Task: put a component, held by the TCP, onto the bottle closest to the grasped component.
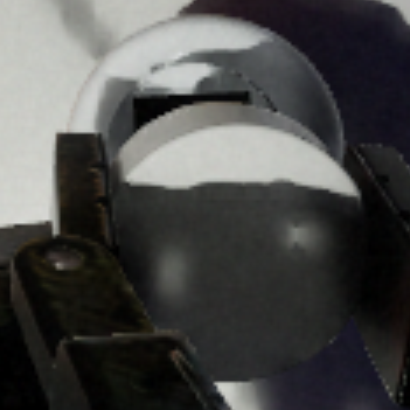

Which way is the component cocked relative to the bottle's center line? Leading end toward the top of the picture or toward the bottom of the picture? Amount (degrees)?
up, 18.3 degrees

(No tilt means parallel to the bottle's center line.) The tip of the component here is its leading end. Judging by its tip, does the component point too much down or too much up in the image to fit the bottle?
up

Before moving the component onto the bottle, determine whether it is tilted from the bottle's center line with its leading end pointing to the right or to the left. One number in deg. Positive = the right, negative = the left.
-11.3

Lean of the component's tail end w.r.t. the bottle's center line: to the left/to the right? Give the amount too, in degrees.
right, 11.3 degrees

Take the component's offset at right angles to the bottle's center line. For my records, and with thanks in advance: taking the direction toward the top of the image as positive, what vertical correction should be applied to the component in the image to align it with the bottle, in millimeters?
+9.5 mm

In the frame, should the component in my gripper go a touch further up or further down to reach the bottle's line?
up

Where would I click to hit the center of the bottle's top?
x=193, y=152

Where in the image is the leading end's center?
x=214, y=214

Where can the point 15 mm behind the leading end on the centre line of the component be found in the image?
x=231, y=254

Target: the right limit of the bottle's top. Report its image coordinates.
x=285, y=152

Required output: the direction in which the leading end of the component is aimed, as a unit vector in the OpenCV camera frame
[0.00, -0.27, 0.96]

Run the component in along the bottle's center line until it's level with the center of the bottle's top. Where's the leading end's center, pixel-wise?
x=221, y=205
